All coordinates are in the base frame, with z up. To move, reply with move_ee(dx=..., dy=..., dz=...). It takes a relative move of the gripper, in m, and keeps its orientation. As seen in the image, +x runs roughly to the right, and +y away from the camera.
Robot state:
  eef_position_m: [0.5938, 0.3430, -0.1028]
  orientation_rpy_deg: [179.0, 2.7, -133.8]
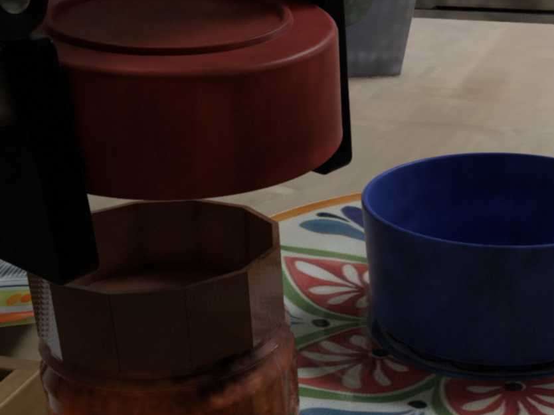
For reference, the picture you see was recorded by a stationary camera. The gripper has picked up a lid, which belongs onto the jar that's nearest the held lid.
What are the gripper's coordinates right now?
[0.5938, 0.3430, -0.1028]
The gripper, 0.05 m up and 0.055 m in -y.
move_ee(dx=0.0000, dy=-0.0550, dz=0.0500)
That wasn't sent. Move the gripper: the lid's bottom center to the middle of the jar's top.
move_ee(dx=-0.0092, dy=0.0174, dz=-0.0271)
